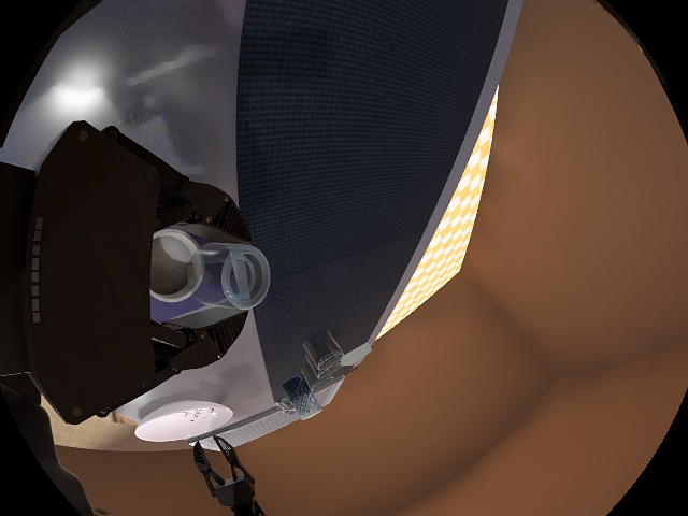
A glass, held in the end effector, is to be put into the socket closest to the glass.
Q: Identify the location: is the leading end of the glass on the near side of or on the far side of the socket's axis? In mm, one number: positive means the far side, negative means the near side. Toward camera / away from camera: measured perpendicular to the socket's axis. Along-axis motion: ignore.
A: 34

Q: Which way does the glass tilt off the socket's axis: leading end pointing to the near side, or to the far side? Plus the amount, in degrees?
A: Near side, 13 degrees

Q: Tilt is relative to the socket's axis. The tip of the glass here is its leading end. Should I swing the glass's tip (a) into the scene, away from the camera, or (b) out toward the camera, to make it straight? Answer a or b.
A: a
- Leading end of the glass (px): [214, 274]
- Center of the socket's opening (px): [171, 265]
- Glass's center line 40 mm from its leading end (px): [246, 277]
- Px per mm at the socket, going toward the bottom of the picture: 1.3
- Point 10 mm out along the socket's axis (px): [174, 266]
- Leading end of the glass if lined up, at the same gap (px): [174, 266]
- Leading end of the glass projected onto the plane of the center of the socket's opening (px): [209, 273]
